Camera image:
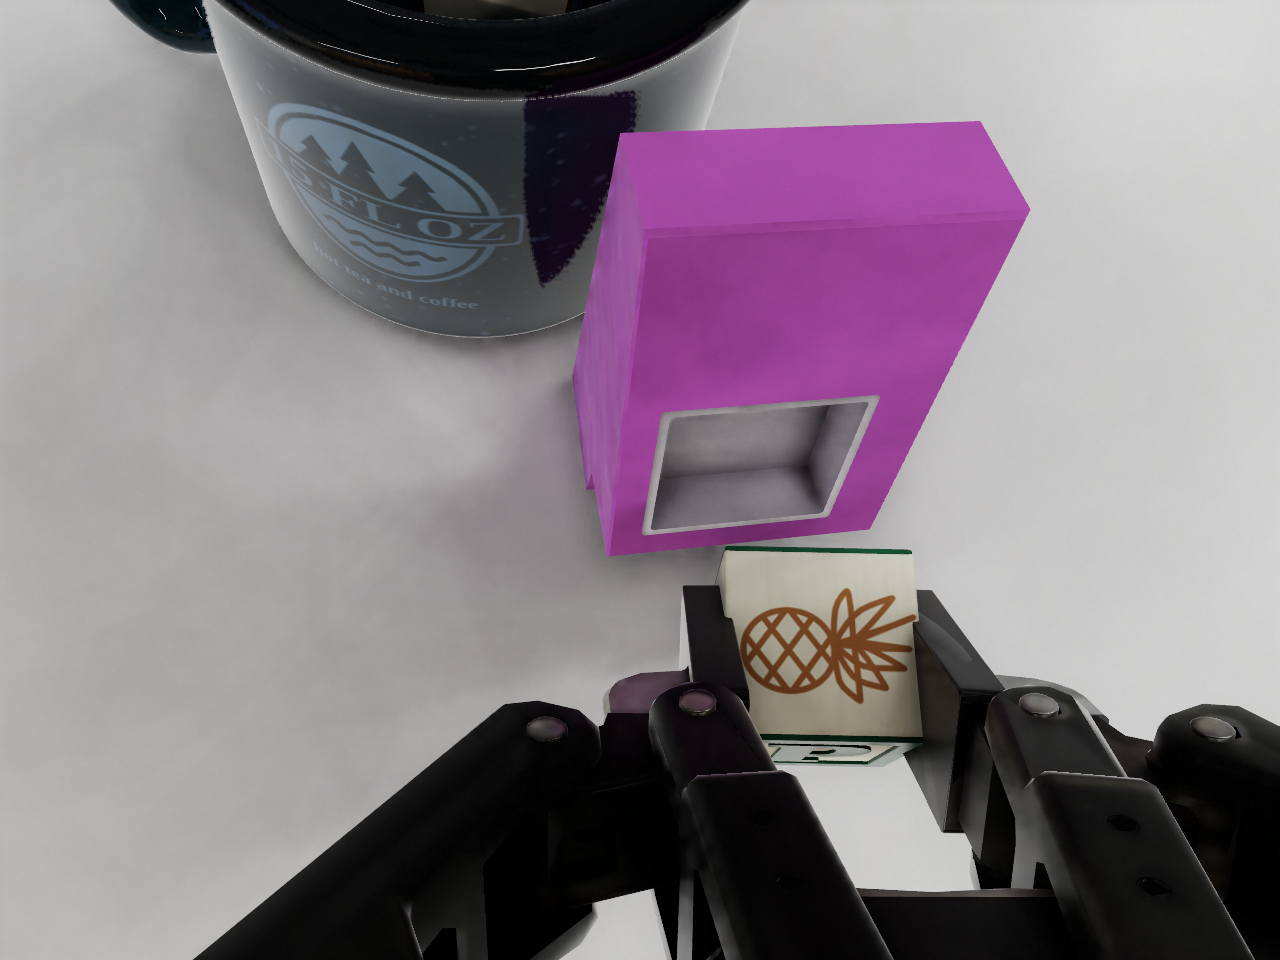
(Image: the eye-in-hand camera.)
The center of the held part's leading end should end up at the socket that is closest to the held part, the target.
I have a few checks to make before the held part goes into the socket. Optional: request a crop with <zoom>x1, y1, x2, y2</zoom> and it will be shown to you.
<zoom>540, 210, 1070, 740</zoom>
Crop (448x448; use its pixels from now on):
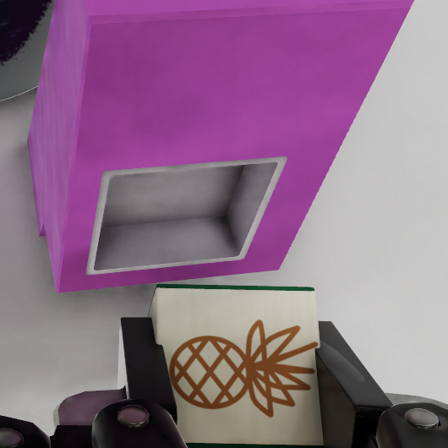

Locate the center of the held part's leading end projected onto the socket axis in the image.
[203, 301]

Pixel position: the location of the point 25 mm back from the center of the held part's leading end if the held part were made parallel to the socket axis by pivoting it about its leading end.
[258, 426]

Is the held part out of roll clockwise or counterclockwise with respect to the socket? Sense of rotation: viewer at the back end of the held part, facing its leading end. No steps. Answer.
counterclockwise

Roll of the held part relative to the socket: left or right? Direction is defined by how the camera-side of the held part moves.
left

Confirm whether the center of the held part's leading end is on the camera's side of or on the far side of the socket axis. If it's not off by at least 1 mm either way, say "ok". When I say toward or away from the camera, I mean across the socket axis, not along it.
far side

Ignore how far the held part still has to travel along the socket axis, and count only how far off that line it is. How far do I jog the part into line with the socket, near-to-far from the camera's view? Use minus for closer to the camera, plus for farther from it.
-5.0 mm

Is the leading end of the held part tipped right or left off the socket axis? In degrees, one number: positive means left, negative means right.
-13

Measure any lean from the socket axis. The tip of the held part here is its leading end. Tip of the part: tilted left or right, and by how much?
Right by 13°

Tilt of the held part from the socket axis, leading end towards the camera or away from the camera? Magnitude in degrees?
towards, 9 degrees

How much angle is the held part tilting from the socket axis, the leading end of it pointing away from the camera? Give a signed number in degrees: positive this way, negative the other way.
-9

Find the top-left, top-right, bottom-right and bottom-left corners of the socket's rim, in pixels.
[110, 175], [278, 161], [238, 256], [93, 270]

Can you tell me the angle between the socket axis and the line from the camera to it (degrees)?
57 degrees

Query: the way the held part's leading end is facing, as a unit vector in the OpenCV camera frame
[0.02, -0.93, 0.38]

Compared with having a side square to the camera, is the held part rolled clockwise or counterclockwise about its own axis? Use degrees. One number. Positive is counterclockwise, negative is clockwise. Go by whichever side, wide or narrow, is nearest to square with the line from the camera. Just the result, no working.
-10

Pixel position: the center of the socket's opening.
[180, 219]

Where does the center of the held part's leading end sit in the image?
[223, 308]

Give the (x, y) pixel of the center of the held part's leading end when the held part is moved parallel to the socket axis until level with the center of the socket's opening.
[199, 227]
